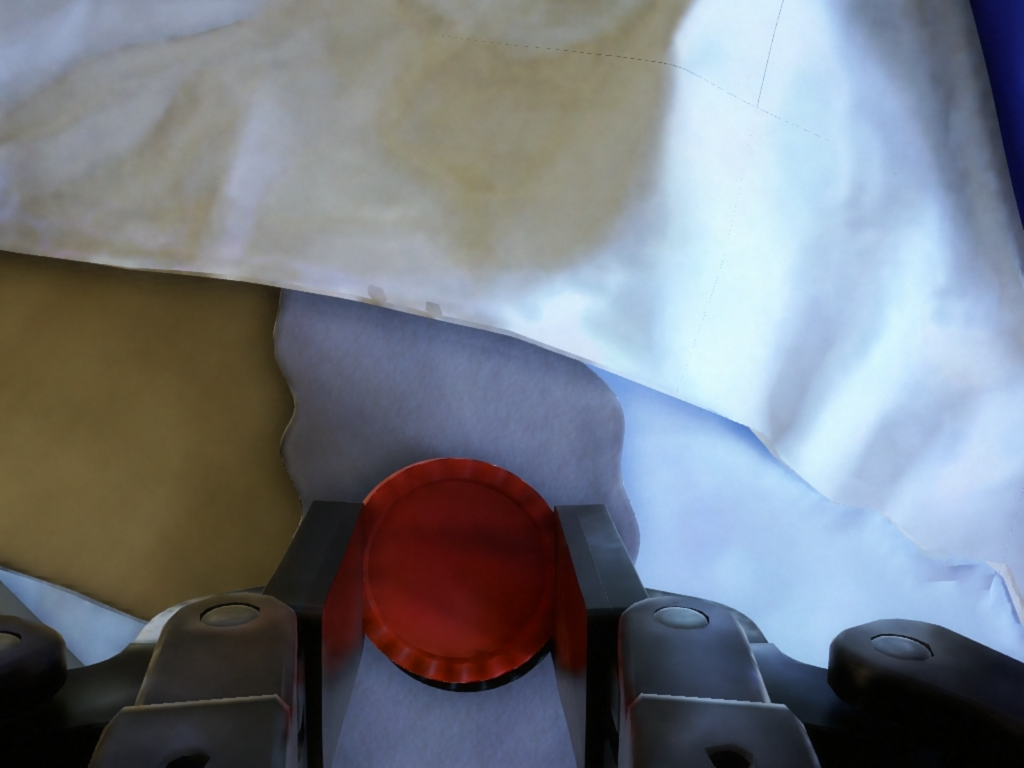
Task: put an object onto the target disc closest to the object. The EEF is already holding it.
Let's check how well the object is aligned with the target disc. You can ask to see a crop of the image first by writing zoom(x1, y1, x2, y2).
zoom(230, 260, 700, 730)
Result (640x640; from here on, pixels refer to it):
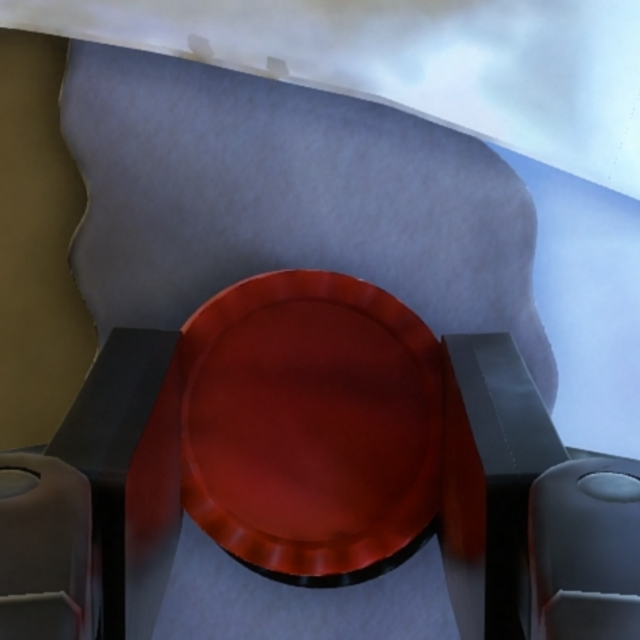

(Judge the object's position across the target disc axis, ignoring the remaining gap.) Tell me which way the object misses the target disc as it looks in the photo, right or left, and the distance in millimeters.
Left, 2.0 millimeters

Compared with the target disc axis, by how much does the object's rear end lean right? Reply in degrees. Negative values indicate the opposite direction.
0

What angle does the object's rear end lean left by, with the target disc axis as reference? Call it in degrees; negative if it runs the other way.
0

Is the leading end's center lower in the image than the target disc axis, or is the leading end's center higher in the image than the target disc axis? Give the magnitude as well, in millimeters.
5.0 mm higher

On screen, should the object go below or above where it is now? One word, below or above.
below

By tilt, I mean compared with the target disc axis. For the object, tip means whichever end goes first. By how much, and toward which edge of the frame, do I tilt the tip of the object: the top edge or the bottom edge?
5° toward the top edge

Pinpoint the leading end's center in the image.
(304, 415)

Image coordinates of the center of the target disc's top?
(322, 451)

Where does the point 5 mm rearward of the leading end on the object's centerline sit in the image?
(303, 422)

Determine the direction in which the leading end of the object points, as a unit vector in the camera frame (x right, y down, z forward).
[-0.05, 0.04, 1.00]

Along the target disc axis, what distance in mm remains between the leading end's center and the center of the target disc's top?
3.9 mm

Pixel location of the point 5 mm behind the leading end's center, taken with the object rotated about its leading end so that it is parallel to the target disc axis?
(303, 426)

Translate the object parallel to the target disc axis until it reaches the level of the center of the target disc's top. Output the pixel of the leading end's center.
(304, 406)

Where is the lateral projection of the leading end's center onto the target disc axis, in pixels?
(322, 460)

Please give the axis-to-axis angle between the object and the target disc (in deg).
5
